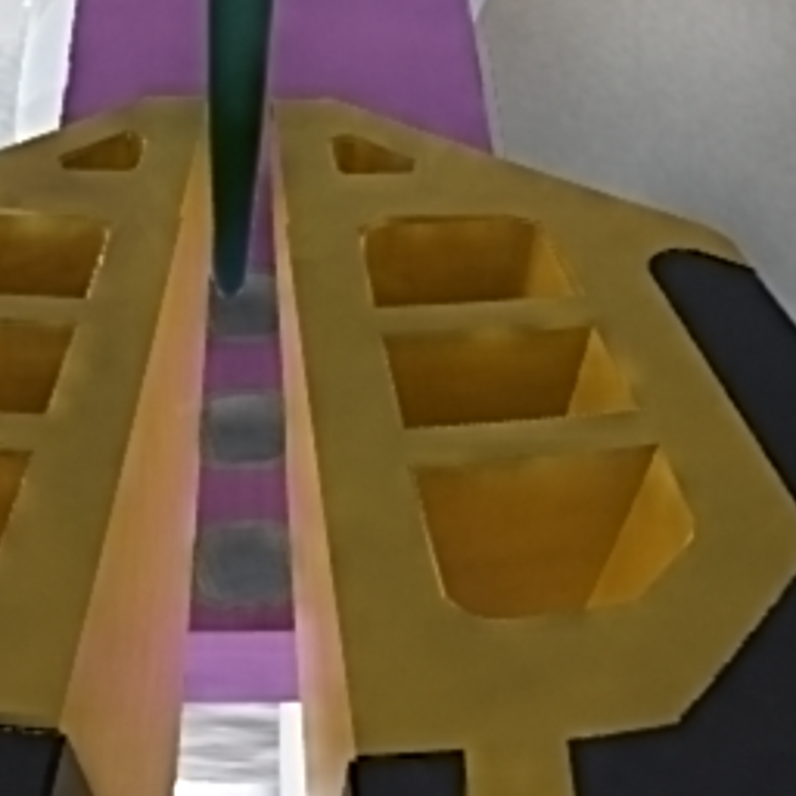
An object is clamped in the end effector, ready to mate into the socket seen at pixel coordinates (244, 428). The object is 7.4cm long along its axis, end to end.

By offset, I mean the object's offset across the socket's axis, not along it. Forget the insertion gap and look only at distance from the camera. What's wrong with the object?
Too far from the camera.

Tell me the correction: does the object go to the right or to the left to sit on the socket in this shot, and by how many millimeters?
To the left, 1.5 millimeters

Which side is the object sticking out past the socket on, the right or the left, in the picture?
right

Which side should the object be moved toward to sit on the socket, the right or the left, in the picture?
left

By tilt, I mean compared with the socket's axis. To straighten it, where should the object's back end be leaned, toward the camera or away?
It should be leaned toward the camera.

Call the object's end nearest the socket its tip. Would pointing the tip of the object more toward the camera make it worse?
Yes

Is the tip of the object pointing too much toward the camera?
Yes

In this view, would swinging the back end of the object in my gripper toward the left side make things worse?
No
